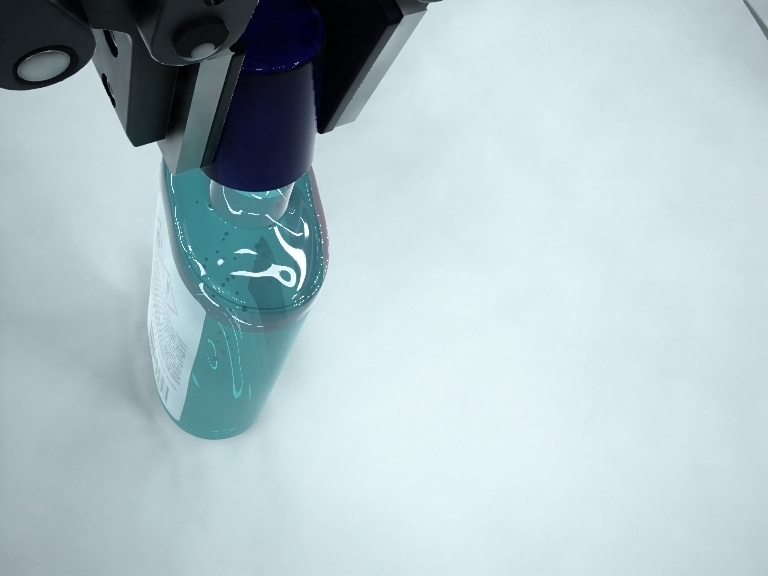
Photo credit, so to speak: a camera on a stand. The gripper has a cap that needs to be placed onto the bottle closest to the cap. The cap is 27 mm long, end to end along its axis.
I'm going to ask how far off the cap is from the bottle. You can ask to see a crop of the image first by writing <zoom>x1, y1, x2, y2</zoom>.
<zoom>50, 0, 400, 350</zoom>
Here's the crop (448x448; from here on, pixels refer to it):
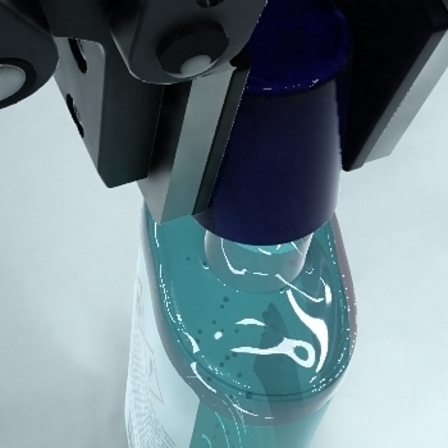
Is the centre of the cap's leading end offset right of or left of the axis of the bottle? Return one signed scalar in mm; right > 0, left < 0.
-1.2
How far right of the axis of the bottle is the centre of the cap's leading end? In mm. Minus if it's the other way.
-1.2
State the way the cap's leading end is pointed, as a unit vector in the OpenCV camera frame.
[-0.12, 0.58, 0.80]
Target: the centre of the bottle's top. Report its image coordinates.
[255, 249]
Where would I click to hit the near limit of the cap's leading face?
[245, 246]
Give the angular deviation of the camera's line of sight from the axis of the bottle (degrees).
33°
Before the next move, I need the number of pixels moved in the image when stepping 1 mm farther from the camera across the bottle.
5.5
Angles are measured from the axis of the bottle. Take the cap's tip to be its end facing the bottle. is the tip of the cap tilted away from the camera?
no
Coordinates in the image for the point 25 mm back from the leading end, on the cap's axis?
[260, 42]
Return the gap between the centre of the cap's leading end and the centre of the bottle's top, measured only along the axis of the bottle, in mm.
12.4 mm
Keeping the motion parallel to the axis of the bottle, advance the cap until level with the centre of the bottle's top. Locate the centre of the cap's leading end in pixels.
[250, 237]
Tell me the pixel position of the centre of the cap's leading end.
[261, 189]
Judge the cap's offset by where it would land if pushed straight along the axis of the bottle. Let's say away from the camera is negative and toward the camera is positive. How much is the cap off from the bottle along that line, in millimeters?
-2.0 mm
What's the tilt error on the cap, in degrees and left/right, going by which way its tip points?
10° right
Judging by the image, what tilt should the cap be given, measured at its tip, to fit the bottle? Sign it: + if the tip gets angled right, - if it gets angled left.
-10°
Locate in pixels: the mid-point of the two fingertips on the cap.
[241, 136]
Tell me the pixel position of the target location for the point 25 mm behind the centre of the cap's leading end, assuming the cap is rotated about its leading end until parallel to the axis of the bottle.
[289, 68]
